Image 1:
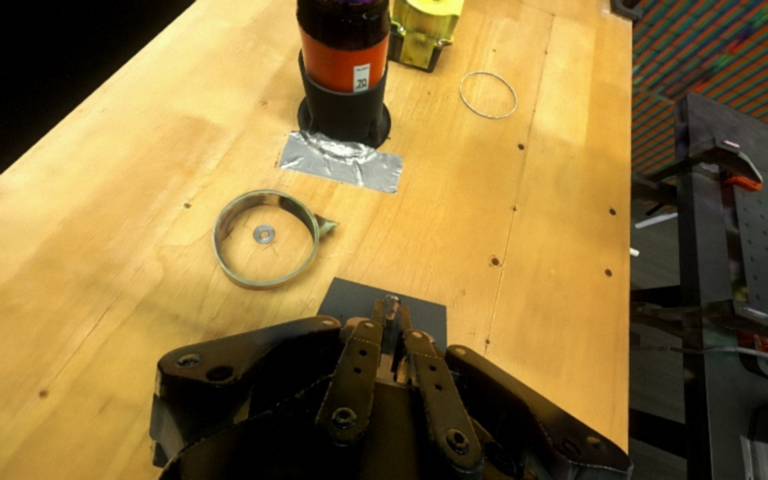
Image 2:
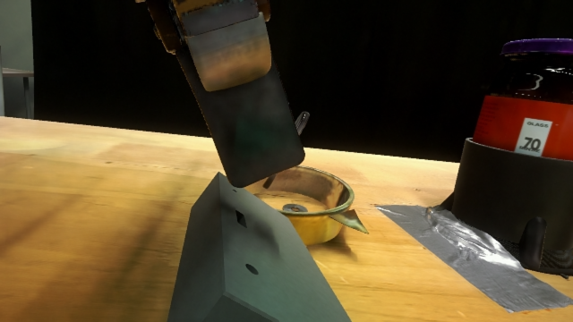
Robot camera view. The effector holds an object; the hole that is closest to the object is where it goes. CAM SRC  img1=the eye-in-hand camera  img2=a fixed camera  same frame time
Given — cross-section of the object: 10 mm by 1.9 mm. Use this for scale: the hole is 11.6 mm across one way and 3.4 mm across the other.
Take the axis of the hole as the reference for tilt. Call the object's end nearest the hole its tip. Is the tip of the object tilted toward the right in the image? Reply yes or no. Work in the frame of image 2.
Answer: yes
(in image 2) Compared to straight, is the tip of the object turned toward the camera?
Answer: No
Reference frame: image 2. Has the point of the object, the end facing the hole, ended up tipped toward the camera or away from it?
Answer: Away from it
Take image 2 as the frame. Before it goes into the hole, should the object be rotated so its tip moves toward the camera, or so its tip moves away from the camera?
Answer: It should be rotated so its tip moves toward the camera.
